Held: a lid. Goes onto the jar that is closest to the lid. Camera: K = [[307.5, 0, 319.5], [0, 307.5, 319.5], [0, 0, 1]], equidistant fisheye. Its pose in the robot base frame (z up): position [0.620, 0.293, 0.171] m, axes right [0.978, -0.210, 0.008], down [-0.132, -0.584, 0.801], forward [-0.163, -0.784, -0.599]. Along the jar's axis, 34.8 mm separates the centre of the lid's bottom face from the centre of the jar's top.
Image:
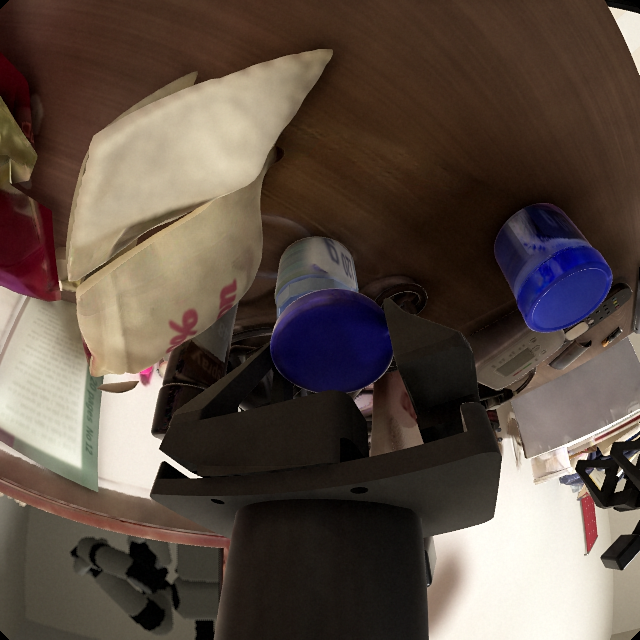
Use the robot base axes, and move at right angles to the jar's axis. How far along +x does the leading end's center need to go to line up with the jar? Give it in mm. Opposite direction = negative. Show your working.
Move right ≈ -9.0 mm, along [0.98, -0.19, 0.00]
Move to the far side ≈ 28.9 mm, along [-0.19, -0.98, 0.00]
x: -9.0 × 0.98 + 28.9 × -0.19 = -14.3 mm
Final answer: -14.3
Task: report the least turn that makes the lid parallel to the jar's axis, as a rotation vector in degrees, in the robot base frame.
[19, 0, 0]
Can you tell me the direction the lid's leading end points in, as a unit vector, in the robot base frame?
[-0.01, -0.33, -0.95]
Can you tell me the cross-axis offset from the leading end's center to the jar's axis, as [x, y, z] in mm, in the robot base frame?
[-14.2, -26.7, 0.0]
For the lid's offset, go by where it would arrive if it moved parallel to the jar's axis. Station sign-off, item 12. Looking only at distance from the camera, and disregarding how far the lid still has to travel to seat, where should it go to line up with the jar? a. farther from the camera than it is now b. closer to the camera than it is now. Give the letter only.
a
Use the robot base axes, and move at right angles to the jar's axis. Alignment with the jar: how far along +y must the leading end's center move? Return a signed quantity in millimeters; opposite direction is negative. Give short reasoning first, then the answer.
Move right ≈ -9.0 mm, along [0.98, -0.19, 0.00]
Move to the far side ≈ 28.9 mm, along [-0.19, -0.98, 0.00]
y: -9.0 × -0.19 + 28.9 × -0.98 = -26.6 mm
Final answer: -26.6
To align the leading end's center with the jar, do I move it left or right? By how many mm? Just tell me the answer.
9.0 mm left
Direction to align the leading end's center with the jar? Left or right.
left
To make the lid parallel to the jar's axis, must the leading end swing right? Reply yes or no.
no
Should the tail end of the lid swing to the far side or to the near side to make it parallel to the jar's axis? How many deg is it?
19° to the far side
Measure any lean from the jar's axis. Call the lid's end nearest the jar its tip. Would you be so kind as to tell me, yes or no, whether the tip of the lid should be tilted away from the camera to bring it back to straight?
No
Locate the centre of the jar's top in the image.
(317, 317)
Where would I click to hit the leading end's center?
(333, 337)
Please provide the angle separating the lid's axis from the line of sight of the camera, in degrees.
38
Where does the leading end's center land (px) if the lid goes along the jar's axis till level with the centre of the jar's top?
(331, 286)
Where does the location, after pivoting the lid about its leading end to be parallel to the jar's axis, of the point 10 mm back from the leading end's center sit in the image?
(334, 355)
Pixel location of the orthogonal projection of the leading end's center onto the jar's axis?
(317, 365)
